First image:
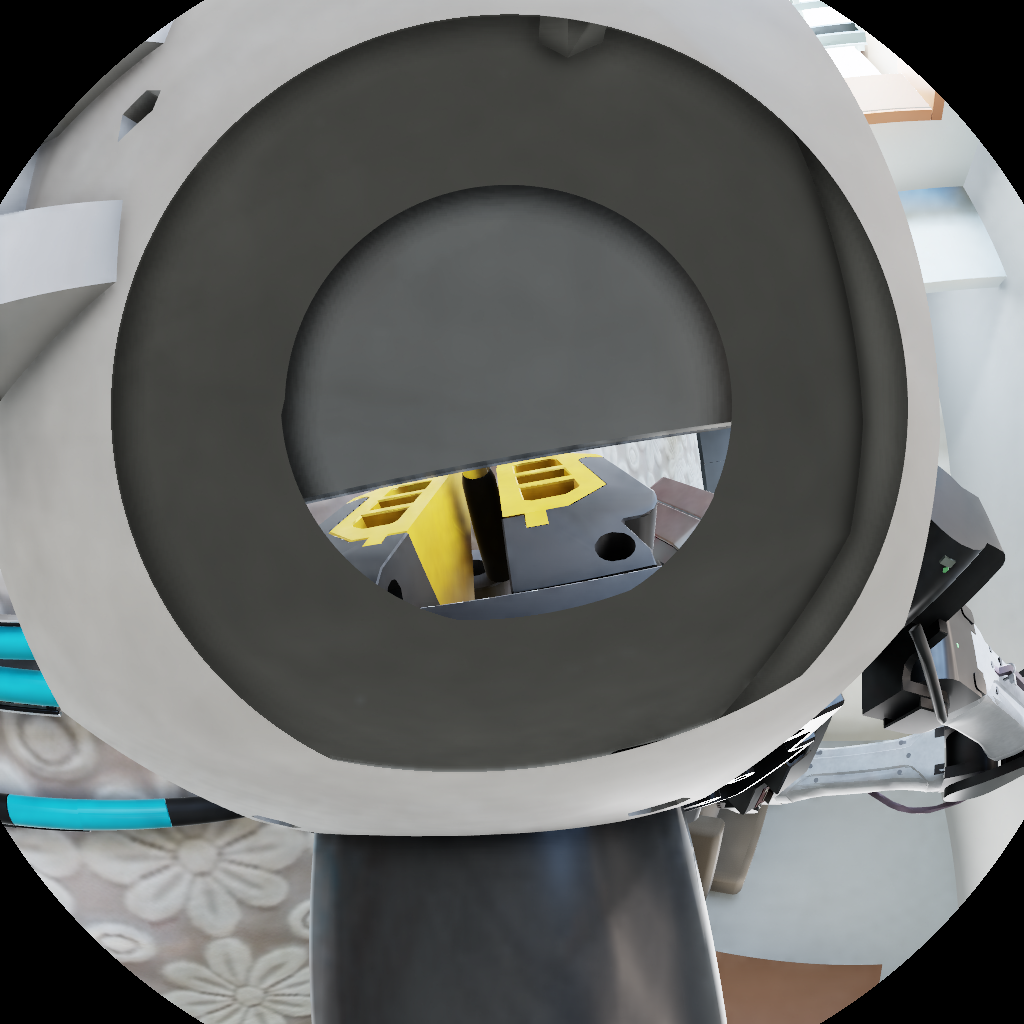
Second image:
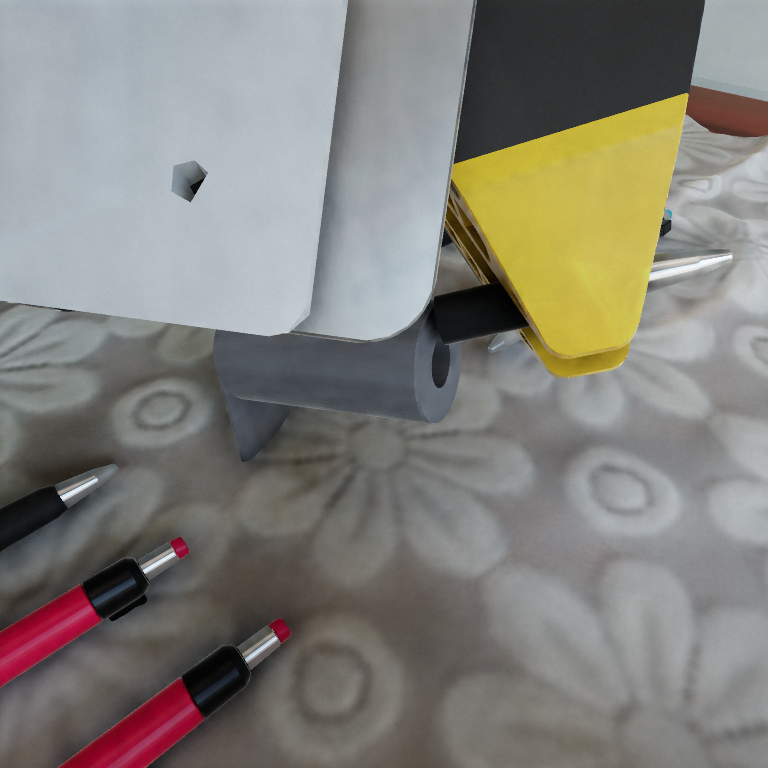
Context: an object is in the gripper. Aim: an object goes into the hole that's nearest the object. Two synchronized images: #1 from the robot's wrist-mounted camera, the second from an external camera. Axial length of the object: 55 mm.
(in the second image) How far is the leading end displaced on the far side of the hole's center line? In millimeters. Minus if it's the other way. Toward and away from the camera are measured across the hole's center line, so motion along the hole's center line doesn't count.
-7.9

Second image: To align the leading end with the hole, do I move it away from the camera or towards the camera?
Away

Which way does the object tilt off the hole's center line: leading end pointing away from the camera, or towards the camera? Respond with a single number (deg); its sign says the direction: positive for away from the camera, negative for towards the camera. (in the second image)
-11

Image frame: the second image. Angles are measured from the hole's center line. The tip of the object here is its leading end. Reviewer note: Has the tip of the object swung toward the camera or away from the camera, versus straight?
The tip has swung 11° toward the camera.
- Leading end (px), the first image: x=500, y=570
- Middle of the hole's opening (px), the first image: x=472, y=567
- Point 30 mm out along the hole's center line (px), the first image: x=463, y=485
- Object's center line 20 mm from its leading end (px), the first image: x=489, y=525
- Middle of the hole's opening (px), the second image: x=441, y=362
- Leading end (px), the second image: x=440, y=320
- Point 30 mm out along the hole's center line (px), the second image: x=578, y=373
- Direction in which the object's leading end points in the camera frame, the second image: [-0.94, 0.19, 0.29]
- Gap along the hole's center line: 2.2 mm
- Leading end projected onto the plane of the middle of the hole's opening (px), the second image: x=431, y=320
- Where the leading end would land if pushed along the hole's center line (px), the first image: x=501, y=575

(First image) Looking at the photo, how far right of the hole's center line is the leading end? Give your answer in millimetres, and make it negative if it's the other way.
+9.5

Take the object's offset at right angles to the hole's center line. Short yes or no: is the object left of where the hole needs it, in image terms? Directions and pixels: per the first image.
No
